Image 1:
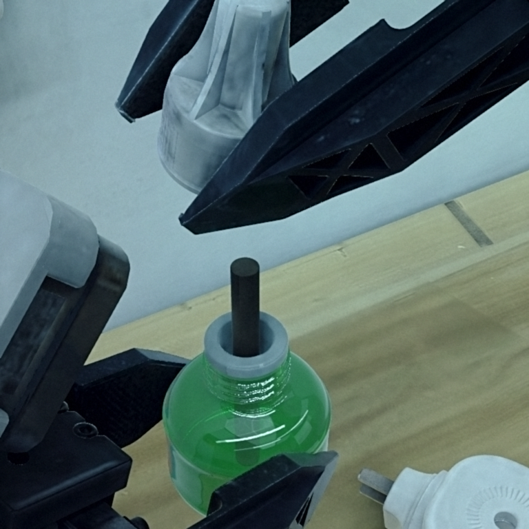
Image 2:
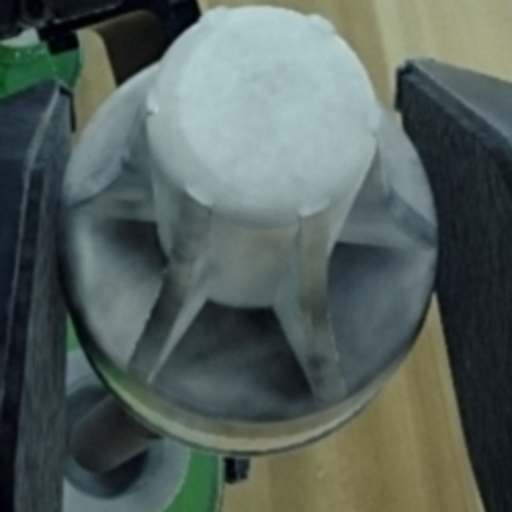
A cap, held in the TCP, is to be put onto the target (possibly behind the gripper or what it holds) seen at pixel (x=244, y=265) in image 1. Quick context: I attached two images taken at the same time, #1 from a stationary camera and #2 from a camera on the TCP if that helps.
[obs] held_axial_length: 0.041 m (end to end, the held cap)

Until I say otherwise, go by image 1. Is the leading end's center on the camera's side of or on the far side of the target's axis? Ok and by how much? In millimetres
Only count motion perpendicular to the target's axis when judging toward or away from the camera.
3.3 mm to the camera's side
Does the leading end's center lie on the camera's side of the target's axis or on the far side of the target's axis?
camera's side
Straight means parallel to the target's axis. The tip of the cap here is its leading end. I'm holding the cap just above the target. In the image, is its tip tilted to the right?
No
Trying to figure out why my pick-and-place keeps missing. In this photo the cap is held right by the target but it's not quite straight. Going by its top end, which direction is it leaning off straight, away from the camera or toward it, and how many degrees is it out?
Toward the camera, 13°
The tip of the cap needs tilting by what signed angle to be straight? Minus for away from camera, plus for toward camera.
+13°
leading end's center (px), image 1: [224, 150]
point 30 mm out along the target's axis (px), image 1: [242, 158]
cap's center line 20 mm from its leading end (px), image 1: [239, 78]
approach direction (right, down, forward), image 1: [0.01, 0.76, 0.65]
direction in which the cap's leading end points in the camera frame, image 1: [-0.17, 0.59, 0.79]
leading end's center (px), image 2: [237, 269]
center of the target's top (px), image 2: [154, 402]
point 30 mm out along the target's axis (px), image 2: [243, 340]
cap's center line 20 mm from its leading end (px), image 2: [246, 207]
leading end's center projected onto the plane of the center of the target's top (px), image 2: [138, 355]
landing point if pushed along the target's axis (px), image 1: [229, 275]
